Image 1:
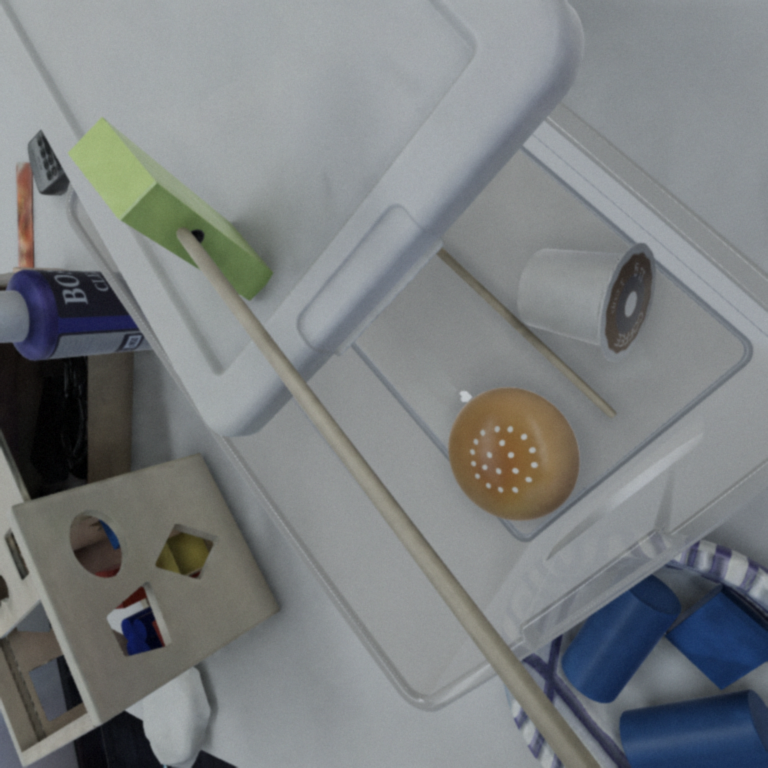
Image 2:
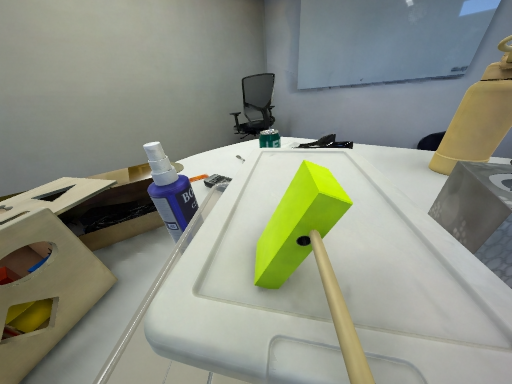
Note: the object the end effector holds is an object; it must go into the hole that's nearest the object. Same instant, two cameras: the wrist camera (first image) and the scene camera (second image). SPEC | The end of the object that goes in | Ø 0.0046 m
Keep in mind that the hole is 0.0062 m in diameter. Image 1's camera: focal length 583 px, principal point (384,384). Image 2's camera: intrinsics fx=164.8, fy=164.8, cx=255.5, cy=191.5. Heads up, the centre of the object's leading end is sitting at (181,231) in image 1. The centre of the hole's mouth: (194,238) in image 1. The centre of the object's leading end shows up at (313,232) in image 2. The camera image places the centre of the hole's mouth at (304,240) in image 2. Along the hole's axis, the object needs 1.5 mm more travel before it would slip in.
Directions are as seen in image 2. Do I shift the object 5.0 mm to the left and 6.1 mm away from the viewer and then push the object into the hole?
Not yet. Swing the object's rear end 3° away from the viewer, pivoting on its leading end. Then make that move, and slide it straight in.
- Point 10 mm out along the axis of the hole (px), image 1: (210,258)
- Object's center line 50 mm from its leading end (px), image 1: (265,344)
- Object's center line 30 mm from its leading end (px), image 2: (338,309)
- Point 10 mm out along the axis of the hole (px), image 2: (308,259)
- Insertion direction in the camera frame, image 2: [0.06, -0.54, 0.84]
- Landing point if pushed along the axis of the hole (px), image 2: (312,229)
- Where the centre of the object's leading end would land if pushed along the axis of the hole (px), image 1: (178,228)
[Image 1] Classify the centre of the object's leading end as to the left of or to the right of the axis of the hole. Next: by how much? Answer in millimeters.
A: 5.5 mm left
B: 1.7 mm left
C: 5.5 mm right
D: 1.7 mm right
B
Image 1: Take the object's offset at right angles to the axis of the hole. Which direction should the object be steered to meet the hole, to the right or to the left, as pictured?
It should be steered to the right.
